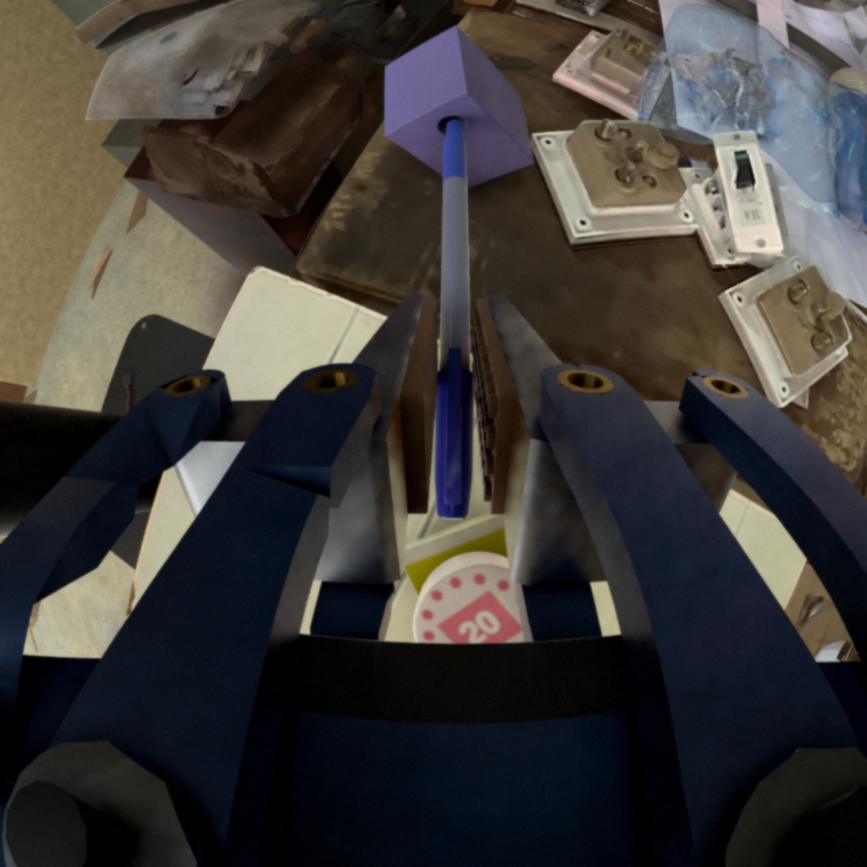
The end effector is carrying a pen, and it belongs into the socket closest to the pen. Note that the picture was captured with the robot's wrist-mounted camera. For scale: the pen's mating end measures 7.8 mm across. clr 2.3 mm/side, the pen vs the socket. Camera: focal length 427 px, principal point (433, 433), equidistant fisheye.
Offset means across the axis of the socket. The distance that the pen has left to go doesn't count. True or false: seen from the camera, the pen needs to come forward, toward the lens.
False

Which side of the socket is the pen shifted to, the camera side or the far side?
The camera side, 4.3 mm.

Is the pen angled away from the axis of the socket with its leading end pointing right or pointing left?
Right

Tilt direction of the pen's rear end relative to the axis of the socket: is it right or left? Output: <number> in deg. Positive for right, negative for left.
-3

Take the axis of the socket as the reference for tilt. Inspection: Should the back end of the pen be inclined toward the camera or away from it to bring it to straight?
The back end should be inclined 12° away from the camera.

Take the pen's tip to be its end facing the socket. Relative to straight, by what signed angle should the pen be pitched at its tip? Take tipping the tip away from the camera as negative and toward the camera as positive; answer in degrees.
+12°

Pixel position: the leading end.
(454, 124)

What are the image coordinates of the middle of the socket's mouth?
(453, 125)

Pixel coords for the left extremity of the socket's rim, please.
(437, 127)

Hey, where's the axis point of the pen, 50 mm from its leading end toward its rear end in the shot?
(455, 211)

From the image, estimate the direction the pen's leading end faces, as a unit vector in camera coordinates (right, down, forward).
[0.02, -0.97, 0.24]

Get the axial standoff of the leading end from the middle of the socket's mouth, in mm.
3.2 mm

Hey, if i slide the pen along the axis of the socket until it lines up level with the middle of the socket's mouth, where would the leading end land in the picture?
(453, 118)
